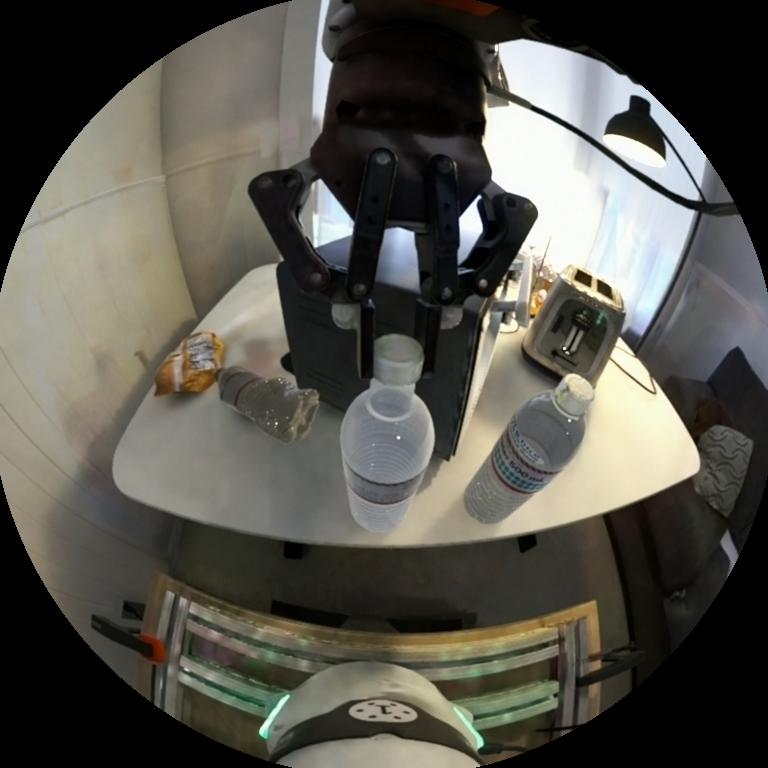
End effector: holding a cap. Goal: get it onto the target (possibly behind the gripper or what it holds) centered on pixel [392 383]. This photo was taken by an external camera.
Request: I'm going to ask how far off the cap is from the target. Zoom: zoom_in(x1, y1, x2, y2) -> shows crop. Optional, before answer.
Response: zoom_in(350, 320, 450, 420)
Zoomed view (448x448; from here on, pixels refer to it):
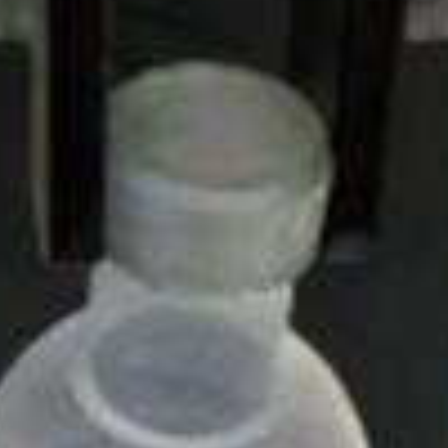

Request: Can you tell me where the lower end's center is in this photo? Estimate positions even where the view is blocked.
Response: (204, 220)

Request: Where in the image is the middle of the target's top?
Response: (191, 282)

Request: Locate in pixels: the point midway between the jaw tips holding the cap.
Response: (199, 226)

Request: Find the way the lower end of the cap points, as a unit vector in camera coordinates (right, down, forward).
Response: [-0.06, 0.72, 0.69]

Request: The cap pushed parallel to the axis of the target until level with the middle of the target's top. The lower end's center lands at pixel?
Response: (200, 262)

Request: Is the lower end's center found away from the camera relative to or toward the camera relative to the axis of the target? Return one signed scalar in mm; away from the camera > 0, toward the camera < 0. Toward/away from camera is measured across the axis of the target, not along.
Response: 4

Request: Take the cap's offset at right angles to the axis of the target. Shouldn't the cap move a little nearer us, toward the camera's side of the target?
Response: Yes

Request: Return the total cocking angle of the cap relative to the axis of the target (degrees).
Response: 1 degree
